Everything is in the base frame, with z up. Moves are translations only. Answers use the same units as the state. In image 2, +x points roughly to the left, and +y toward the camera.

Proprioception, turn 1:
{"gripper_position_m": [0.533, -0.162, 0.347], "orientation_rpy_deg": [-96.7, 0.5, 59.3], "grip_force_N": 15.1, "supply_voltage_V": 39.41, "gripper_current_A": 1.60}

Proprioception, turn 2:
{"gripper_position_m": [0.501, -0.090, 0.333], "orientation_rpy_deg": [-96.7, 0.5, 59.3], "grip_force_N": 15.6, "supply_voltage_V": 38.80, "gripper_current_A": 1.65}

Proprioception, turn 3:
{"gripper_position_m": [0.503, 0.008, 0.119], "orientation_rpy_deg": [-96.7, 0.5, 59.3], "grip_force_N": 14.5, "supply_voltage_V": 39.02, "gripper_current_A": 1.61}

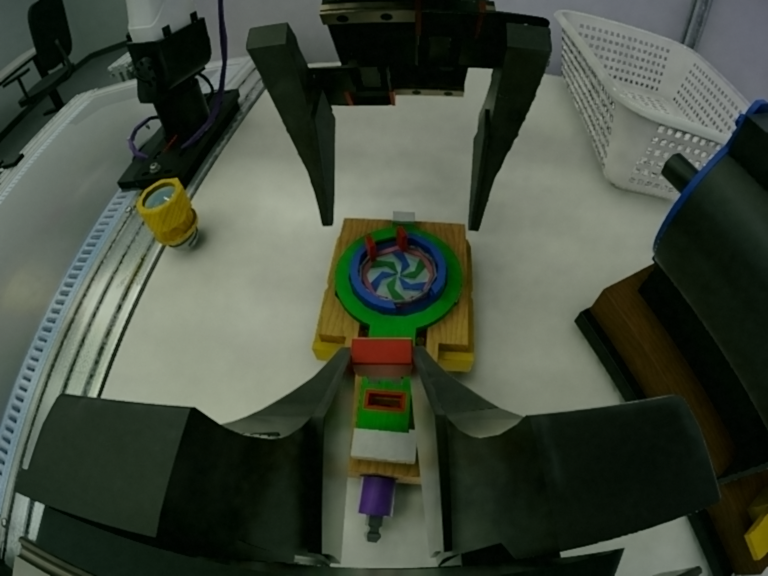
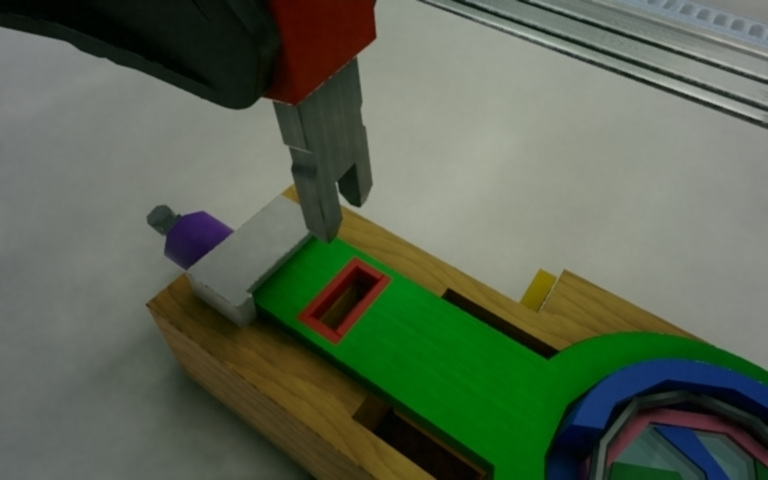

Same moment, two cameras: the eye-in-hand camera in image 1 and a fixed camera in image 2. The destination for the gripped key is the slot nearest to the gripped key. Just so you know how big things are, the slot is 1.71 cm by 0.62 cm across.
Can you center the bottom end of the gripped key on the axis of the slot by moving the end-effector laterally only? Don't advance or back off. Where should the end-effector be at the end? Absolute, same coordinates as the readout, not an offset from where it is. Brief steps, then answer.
Now at [0.503, 0.008, 0.119]
Move by [0.000, -0.002, 0.000]
x: 0.503 + 0.000 = 0.503
y: 0.008 - 0.002 = 0.006
z: 0.119 + 0.000 = 0.119
Answer: [0.503, 0.006, 0.119]

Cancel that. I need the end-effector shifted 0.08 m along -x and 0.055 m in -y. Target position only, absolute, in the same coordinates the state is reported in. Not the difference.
[0.423, -0.047, 0.119]
